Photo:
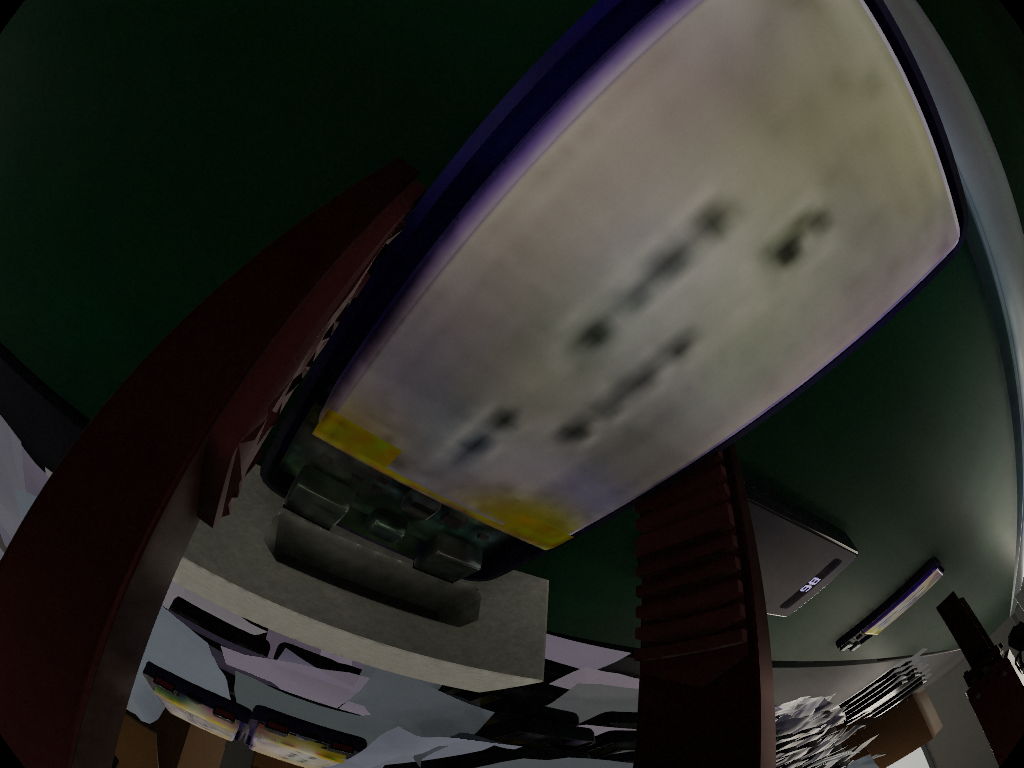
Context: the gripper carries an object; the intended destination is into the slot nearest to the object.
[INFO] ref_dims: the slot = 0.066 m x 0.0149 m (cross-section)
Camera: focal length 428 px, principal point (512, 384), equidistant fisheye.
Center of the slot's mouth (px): (376, 575)
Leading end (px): (376, 531)
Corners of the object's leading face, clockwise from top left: (280, 458), (472, 553), (469, 589), (262, 496)
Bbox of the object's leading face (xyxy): [262, 458, 472, 589]
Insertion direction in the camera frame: [-0.50, 0.63, 0.59]
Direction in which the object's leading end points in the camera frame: [-0.64, 0.58, 0.50]
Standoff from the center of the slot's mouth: 18 mm
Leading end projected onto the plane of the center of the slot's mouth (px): (360, 554)
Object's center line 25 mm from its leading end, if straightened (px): (407, 486)
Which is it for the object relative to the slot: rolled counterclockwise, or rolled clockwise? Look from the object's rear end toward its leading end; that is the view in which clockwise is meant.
Counterclockwise
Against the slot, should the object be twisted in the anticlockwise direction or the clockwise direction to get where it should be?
clockwise
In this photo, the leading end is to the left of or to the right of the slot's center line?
Left
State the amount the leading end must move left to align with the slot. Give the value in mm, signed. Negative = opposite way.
-6
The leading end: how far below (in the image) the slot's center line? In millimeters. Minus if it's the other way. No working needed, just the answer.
-5
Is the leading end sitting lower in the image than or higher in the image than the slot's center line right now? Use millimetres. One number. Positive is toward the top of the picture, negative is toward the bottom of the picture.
5
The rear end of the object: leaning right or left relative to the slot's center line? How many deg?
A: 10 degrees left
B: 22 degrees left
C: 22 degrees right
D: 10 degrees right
D
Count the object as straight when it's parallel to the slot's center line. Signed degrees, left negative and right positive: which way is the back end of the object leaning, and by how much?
+10°
